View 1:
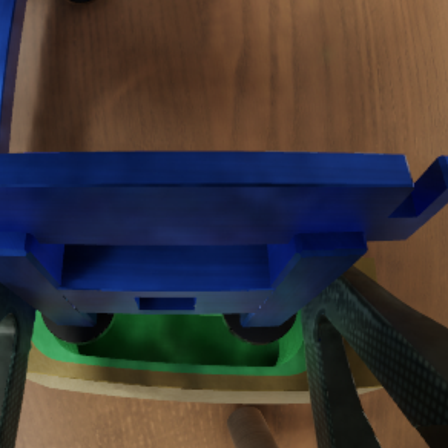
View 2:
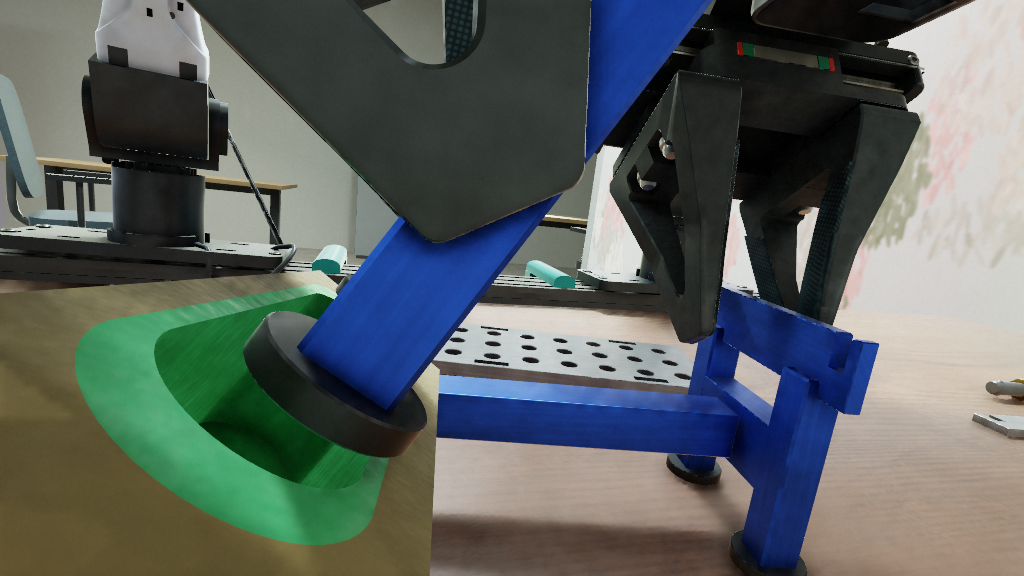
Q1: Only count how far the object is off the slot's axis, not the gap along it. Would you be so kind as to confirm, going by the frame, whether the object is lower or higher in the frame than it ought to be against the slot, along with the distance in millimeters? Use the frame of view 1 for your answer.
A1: Higher, 2.7 mm
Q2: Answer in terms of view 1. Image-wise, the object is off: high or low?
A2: High
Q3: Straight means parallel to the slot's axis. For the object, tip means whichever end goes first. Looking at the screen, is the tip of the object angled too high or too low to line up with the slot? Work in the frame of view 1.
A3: Too high
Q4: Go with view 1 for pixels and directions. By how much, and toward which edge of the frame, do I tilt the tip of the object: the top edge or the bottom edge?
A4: 4° toward the bottom edge
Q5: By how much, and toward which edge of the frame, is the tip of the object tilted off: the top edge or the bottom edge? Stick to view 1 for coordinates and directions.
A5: 4° toward the top edge
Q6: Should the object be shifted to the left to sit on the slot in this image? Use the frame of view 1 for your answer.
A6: No
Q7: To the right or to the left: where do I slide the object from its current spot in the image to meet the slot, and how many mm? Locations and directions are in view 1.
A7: To the right, 2.2 mm
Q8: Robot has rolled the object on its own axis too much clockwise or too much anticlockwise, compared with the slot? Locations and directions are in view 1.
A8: anticlockwise
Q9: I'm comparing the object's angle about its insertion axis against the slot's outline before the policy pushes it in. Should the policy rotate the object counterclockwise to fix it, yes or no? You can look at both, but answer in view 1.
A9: No.
